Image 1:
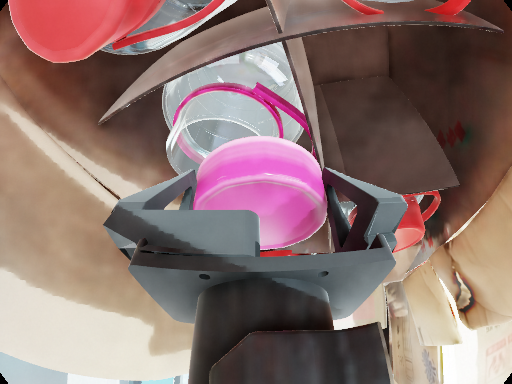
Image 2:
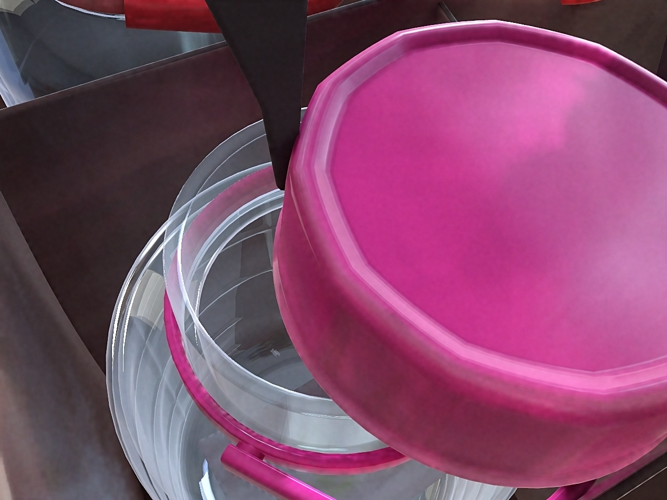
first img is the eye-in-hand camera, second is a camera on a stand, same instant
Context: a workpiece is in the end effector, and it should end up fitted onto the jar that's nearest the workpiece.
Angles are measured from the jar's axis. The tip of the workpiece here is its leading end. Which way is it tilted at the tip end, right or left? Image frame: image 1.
left
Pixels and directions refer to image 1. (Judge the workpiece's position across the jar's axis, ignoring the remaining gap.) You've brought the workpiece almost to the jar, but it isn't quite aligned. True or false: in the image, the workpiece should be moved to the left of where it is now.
True
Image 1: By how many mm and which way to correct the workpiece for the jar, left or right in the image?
37.1 mm left
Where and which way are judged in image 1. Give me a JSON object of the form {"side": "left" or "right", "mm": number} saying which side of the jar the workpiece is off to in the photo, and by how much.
{"side": "right", "mm": 37.1}
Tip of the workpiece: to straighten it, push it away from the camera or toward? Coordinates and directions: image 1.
Toward
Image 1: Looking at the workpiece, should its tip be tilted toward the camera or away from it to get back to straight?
toward
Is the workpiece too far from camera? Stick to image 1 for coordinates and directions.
Yes
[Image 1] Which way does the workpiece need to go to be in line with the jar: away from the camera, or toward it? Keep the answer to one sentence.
It needs to go toward the camera.
